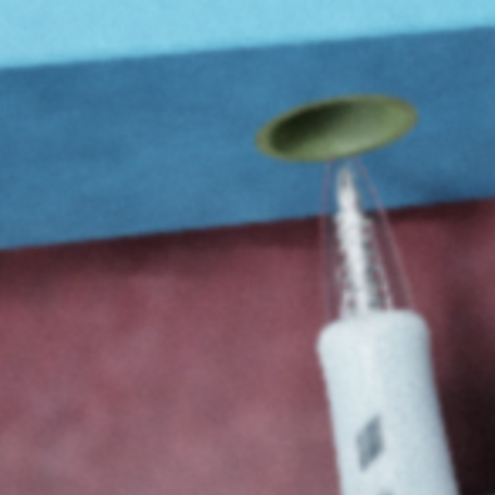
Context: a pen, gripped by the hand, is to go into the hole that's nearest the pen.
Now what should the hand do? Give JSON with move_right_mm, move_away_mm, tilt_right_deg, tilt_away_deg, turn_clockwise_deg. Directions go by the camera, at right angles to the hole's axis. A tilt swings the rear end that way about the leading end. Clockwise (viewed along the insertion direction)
{"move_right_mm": 0.0, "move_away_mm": -4.6, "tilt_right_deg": 0, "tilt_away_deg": -2, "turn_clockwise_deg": 0}
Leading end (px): (342, 157)
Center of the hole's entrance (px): (336, 129)
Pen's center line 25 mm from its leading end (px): (385, 404)
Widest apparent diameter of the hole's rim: 141 px
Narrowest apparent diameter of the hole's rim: 52 px
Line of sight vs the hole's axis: 68.3°
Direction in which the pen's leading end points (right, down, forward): [-0.16, -0.89, 0.42]
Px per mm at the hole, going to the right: 10.1
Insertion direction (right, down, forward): [-0.16, -0.88, 0.45]
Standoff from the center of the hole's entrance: 1.2 mm
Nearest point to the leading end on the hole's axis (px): (338, 141)
